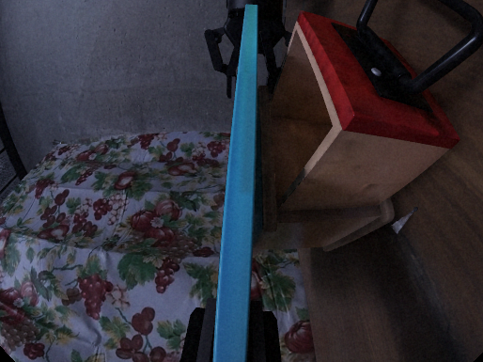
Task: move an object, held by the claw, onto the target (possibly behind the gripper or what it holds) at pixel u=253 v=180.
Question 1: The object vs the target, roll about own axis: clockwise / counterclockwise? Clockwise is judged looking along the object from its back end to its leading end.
clockwise
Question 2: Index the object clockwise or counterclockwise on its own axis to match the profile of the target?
counterclockwise
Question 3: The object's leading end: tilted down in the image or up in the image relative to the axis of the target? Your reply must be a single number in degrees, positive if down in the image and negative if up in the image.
1
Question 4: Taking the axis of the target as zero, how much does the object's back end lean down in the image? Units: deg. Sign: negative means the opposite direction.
-1
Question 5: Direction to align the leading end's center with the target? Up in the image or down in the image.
down
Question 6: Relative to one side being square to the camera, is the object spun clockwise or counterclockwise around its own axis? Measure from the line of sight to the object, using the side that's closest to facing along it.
counterclockwise
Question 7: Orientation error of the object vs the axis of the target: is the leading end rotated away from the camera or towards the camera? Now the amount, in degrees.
1 degree towards
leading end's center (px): (247, 177)
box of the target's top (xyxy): [247, 82, 262, 255]
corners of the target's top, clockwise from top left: (258, 82), (262, 230), (247, 255), (248, 158)
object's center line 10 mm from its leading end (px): (237, 177)
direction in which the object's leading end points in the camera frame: [1.00, 0.06, 0.00]
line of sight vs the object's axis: 88 degrees
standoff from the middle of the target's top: 8 mm
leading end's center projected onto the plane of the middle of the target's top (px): (255, 178)
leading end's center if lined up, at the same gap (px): (246, 179)
